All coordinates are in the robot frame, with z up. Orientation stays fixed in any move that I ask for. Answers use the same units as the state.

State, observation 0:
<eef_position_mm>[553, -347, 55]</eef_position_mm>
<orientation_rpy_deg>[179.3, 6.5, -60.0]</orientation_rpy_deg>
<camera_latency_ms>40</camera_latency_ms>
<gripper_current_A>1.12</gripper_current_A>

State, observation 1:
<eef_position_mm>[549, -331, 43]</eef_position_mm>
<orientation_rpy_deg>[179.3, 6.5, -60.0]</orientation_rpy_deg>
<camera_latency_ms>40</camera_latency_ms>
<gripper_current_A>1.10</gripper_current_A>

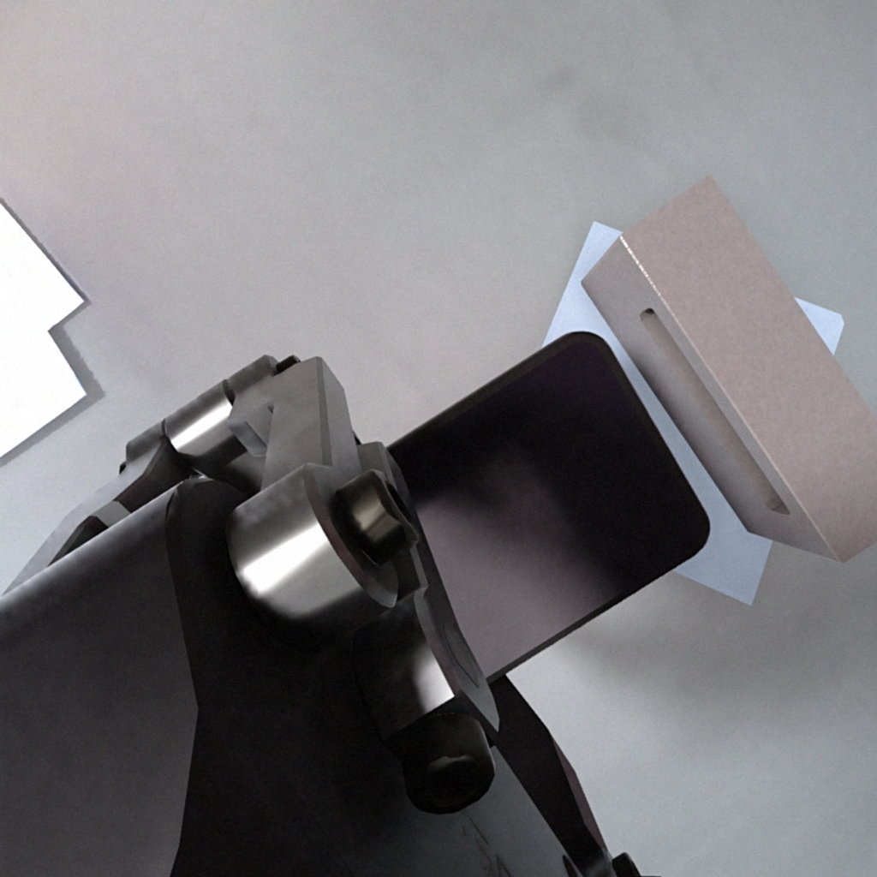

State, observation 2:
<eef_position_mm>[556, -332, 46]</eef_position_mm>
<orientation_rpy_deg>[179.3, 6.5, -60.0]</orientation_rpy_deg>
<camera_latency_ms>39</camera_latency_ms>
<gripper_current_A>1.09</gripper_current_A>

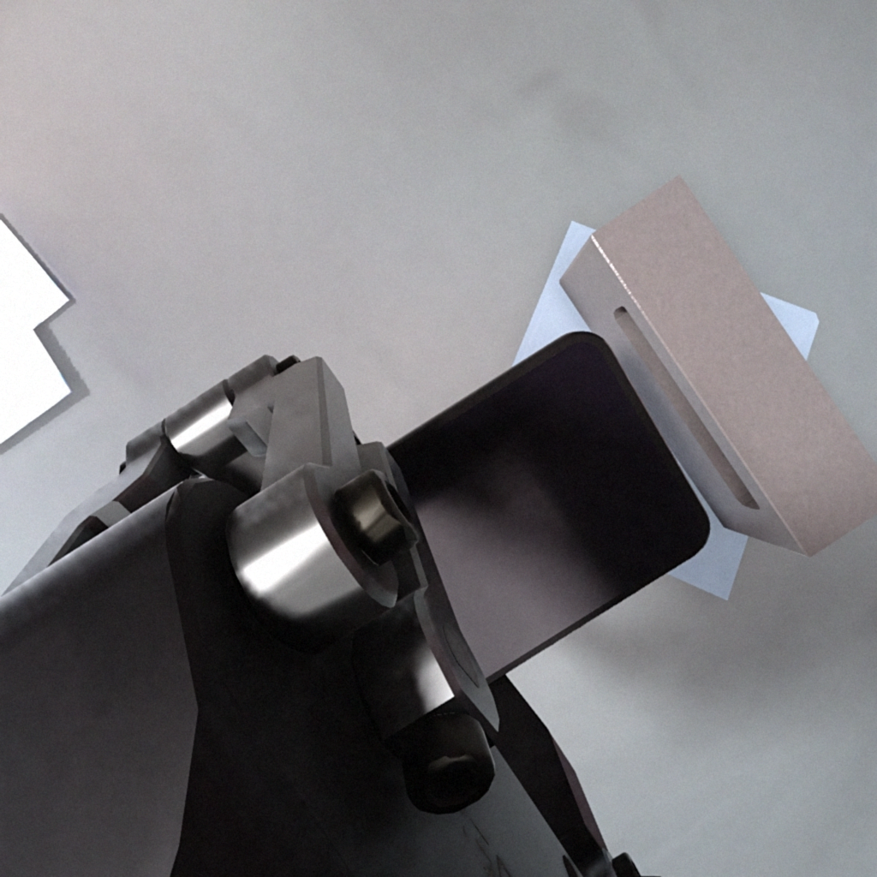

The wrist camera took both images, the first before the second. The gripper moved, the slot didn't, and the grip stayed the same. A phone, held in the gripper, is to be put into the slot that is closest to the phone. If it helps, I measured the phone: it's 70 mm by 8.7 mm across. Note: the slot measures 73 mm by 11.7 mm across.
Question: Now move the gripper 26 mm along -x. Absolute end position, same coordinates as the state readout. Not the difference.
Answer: [530, -332, 46]
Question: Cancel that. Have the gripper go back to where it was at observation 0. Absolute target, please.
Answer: [553, -347, 55]
